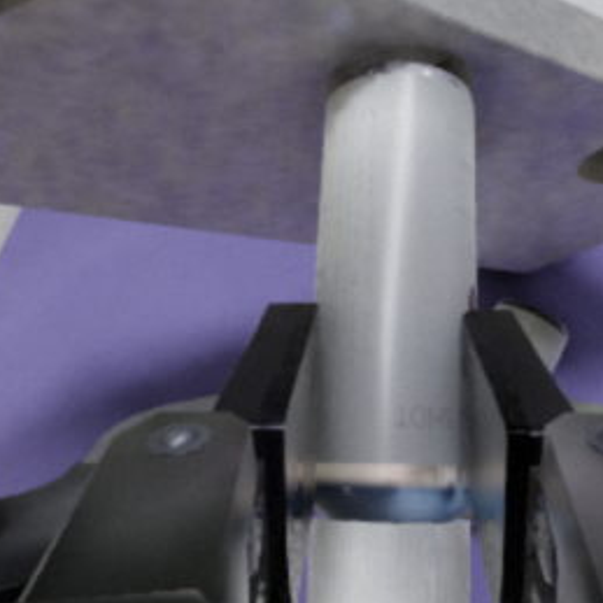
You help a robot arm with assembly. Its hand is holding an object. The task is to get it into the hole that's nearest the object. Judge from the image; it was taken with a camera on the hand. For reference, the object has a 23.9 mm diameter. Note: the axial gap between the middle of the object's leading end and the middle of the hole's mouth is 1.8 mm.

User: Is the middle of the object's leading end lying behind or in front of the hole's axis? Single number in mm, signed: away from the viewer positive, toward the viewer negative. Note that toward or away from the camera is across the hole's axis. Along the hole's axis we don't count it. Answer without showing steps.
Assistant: -0.6
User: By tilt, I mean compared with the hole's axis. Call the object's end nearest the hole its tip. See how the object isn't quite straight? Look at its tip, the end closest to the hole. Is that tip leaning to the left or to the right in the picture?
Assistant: Right
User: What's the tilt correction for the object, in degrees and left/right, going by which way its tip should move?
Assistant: 6.5° left
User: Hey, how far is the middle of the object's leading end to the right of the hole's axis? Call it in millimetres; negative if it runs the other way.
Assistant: 0.2
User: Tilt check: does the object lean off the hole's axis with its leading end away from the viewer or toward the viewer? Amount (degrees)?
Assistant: Away, 0.6 deg
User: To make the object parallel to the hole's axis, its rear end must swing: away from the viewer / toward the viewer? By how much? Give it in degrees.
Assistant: Away, 0.6 deg
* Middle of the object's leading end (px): (400, 97)
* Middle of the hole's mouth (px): (397, 89)
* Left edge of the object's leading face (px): (329, 98)
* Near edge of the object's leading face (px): (395, 56)
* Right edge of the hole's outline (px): (473, 80)
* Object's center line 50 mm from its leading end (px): (392, 410)
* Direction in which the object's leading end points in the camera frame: [0.03, -0.95, 0.31]
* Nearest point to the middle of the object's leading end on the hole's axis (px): (398, 99)
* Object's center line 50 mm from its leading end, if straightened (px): (432, 408)
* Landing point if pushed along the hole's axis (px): (399, 87)
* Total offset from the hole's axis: 0.6 mm
